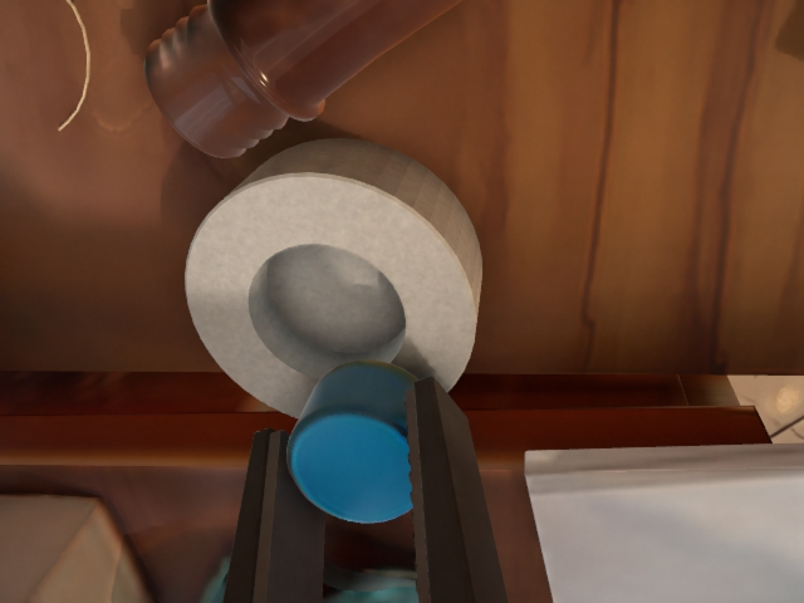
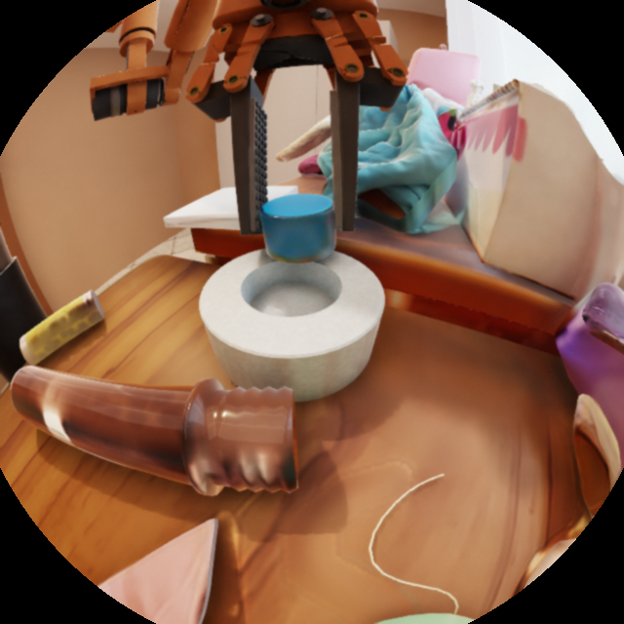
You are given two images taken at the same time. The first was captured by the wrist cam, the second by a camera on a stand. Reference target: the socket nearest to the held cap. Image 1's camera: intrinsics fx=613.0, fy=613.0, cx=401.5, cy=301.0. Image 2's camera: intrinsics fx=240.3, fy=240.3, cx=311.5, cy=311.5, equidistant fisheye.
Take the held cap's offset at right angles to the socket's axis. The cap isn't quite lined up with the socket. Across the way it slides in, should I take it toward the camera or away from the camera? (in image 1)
toward
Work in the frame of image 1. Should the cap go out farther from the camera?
No
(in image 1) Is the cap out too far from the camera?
Yes
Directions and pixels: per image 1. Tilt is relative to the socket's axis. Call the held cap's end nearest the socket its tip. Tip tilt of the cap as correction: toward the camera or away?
As correction, the tip should be tilted 6° toward the camera.
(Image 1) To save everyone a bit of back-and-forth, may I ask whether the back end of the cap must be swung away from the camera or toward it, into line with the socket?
Away
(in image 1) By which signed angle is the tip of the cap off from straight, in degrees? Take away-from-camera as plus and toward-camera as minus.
+6°
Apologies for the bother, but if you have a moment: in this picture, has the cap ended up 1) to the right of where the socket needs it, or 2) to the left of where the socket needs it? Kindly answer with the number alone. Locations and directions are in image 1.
1
